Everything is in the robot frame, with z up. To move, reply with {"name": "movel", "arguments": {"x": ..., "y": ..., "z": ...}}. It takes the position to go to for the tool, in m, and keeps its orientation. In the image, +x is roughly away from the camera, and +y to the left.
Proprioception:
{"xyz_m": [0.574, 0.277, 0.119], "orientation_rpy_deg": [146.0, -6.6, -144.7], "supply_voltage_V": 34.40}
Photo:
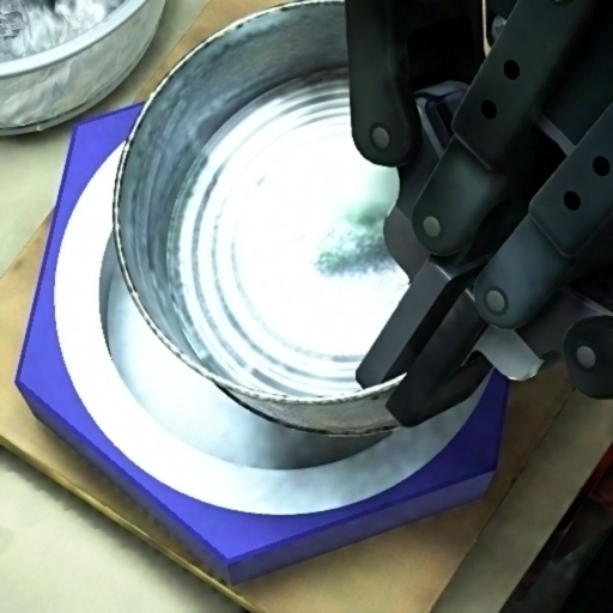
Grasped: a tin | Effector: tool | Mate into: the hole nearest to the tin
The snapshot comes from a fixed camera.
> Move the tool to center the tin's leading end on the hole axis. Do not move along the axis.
{"name": "movel", "arguments": {"x": 0.576, "y": 0.292, "z": 0.119}}

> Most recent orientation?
[146.0, -6.6, -144.7]

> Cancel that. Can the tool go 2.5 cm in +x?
{"name": "movel", "arguments": {"x": 0.599, "y": 0.277, "z": 0.119}}
